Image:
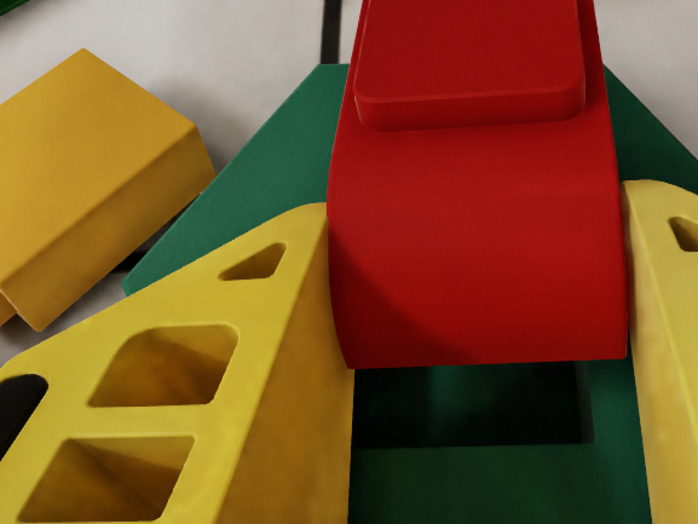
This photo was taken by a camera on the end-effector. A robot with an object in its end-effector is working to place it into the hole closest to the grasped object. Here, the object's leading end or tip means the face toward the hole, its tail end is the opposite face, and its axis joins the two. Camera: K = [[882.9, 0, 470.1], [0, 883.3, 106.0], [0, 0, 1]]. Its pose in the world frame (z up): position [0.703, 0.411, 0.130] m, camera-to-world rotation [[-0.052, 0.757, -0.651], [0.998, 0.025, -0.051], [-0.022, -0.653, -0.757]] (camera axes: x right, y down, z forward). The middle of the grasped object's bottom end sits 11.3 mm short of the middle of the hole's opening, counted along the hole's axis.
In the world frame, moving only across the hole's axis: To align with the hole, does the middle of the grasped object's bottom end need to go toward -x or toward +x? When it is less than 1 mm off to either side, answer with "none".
+x
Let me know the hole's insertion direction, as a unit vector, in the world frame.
[0.00, 0.00, -1.00]
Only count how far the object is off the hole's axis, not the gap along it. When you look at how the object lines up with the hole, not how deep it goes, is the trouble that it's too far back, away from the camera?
Yes
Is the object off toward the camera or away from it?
away
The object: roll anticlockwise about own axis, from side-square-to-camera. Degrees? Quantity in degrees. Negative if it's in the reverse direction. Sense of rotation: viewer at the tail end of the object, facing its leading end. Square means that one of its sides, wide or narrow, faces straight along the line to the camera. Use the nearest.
-6
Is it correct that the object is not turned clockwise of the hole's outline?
No
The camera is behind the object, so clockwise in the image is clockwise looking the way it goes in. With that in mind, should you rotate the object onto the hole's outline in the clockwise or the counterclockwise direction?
Rotate it in the counterclockwise direction.
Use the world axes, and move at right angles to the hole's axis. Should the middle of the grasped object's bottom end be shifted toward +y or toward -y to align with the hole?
-y
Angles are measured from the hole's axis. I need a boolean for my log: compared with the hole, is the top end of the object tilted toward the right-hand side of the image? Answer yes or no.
no
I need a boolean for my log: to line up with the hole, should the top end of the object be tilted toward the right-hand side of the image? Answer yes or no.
yes
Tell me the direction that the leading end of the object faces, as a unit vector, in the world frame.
[0.14, 0.09, -0.99]
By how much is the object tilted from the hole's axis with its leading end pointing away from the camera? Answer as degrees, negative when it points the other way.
-8
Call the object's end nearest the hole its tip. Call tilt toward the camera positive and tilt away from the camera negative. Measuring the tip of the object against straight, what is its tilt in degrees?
+8°
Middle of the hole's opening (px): x=459, y=270
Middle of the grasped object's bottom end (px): x=486, y=206
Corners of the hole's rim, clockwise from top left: x=354, y=138, x=561, y=132, x=595, y=443, x=326, y=450
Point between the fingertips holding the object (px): x=477, y=213
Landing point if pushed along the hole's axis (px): x=487, y=251
